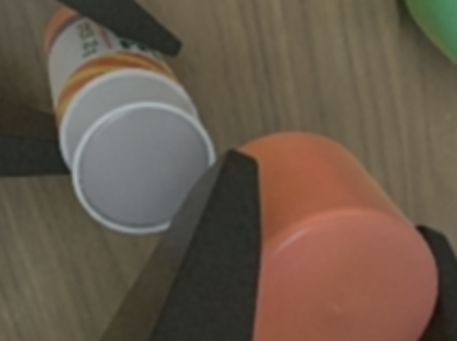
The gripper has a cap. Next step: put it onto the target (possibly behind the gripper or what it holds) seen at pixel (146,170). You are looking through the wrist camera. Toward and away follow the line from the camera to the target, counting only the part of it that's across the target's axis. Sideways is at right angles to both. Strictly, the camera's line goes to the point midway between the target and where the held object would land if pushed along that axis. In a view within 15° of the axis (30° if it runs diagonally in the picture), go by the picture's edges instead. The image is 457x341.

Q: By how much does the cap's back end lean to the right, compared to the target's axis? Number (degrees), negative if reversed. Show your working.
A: Leading end at (284,216)
20 mm back along its center line: (326,289)
If it were straight, that would be at (335,285)
The difference has a component of 9.9 px to the left
At about 7.92 px/mm, that's 9.9 / 7.92 = 1.2 mm
Its back end leans asin(1.2 / 20) = 3° that way, so its leading end points to the right
So: -3
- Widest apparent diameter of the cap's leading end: 183 px
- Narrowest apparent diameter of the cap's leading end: 155 px
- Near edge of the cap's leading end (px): (246,143)
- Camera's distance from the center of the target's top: 13.1 cm
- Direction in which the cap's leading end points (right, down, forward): [-0.28, -0.39, 0.88]
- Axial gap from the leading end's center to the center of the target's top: 25.5 mm
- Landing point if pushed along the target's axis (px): (239,154)
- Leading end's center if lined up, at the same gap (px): (174,237)
